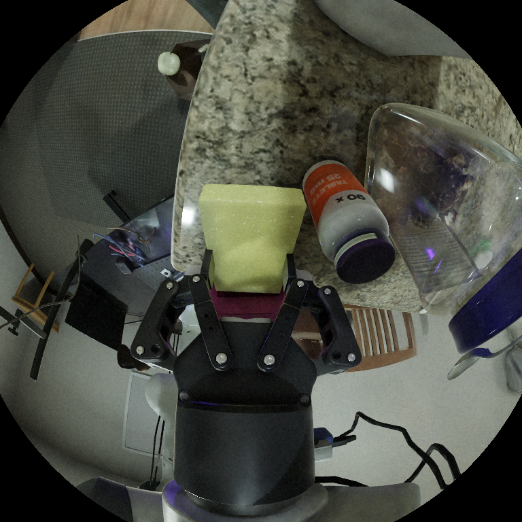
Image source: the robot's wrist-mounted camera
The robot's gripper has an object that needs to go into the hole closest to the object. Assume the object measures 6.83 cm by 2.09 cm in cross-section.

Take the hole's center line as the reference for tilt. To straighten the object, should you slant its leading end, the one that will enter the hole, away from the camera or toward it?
toward
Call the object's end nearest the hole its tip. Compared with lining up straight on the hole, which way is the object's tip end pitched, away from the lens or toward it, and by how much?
Away from the lens, 5°
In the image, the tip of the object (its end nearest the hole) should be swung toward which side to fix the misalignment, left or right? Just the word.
right
